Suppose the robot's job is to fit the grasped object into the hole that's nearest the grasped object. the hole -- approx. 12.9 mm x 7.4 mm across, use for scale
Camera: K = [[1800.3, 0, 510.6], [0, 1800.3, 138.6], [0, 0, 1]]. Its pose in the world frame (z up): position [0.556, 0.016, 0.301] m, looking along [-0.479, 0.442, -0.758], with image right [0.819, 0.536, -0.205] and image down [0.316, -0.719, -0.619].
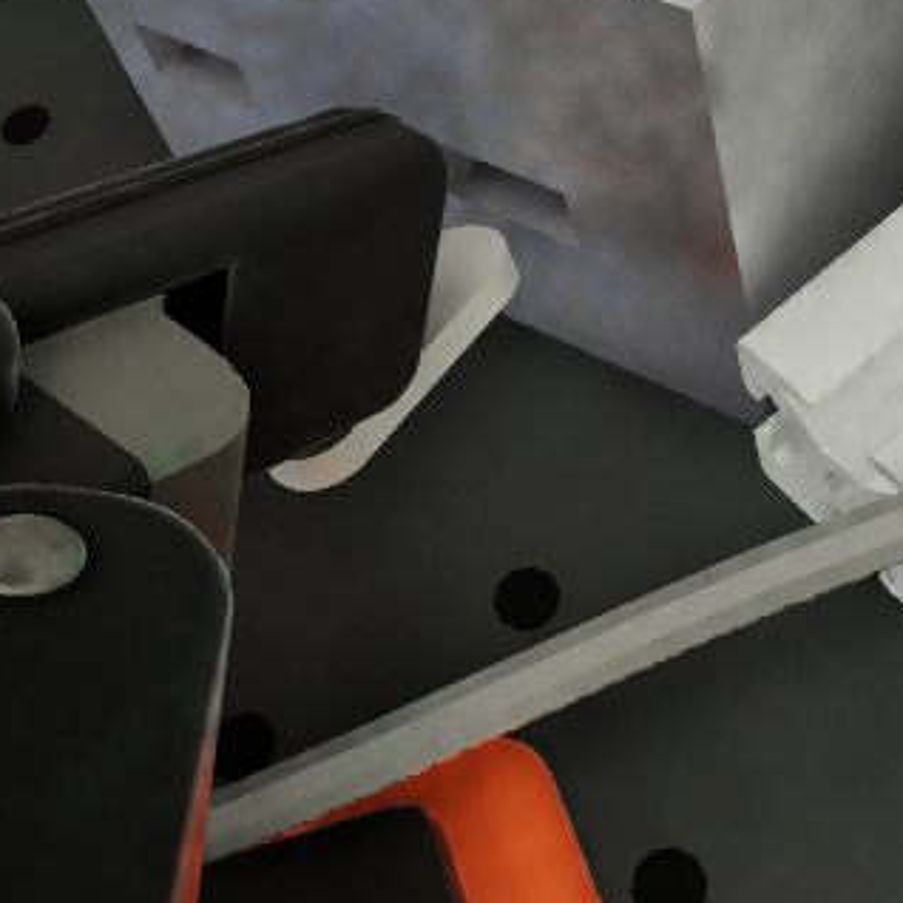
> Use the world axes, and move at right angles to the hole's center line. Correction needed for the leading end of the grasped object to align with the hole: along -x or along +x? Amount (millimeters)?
2 mm -x
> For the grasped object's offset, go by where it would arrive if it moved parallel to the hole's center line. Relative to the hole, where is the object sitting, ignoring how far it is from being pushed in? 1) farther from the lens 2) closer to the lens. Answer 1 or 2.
2
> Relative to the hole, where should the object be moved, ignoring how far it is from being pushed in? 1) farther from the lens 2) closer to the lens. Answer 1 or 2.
1
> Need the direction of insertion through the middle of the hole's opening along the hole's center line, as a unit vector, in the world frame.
[0.00, 1.00, 0.00]
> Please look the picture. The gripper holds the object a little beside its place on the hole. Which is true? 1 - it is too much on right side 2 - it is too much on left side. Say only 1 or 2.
1
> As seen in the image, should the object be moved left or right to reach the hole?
Left
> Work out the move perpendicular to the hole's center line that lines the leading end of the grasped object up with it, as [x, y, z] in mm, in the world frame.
[-2.0, 0.0, -0.7]
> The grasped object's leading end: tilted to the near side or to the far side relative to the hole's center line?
Far side
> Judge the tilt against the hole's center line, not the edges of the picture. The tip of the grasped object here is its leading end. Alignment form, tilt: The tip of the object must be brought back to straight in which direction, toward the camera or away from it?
The tip must be brought back 7.5° toward the camera.
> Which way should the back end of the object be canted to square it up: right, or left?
It should be canted right.
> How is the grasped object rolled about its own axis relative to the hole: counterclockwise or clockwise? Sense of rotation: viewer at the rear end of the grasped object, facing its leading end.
Counterclockwise
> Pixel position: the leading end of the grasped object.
[491, 241]
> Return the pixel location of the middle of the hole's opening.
[504, 194]
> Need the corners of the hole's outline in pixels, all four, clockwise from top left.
[429, 139], [564, 193], [580, 248], [450, 194]
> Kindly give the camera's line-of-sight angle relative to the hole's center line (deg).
65.3
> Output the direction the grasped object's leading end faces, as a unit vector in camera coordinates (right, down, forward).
[0.58, -0.60, 0.55]
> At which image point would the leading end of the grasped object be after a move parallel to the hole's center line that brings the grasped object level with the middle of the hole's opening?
[523, 197]
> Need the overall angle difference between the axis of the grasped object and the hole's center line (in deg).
9.4
